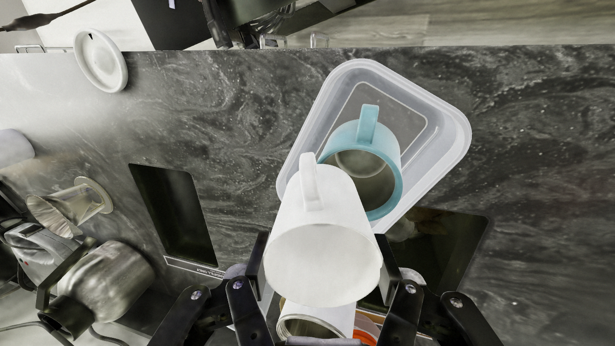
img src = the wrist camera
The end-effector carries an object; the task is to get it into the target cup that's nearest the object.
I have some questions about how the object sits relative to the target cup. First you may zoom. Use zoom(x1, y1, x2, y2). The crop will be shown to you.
zoom(210, 90, 420, 300)
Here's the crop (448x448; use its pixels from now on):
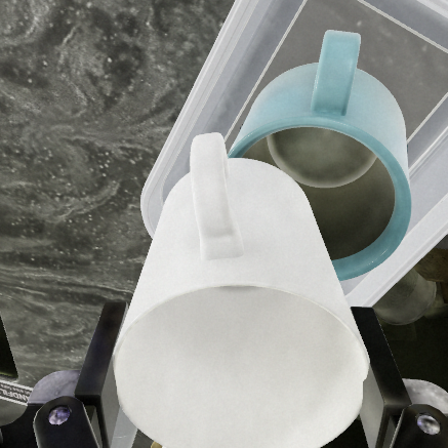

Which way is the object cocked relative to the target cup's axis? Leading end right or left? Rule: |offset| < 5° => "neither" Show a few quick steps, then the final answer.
Leading end at (236, 225)
50 mm back along its center line: (237, 304)
If it were straight, that would be at (202, 304)
The difference has a component of 33.5 px right
At about 2.93 px/mm, that's 33.5 / 2.93 = 11.4 mm
Its tail end leans asin(11.4 / 50) = 13° that way, so its leading end points left
Answer: left

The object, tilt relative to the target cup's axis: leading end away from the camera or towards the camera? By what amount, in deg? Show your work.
If it were straight, the object would be seen about 36° from end-on
It's seen about 32° from end-on
Its tail end leans 36 - 32 = 4° towards the camera, so its leading end points away from the camera
Answer: away, 4°

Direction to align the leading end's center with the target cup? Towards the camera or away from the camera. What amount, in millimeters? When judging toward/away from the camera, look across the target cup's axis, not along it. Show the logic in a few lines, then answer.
Leading end at (236, 225), target cup at (307, 207)
Gap along the axis ≈ 8.7 mm
Pushed straight in, it lands at (240, 215)
Its miss has a component of 27.7 px away from the camera
Scale that way ≈ 1.92 px/mm
Offset = 27.7 / 1.92 = 14.4 mm
Answer: towards, 14.4 mm
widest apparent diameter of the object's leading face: 151 px
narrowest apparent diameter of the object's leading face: 127 px
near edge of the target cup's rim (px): (336, 129)
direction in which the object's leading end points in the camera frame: [0.04, -0.45, 0.89]
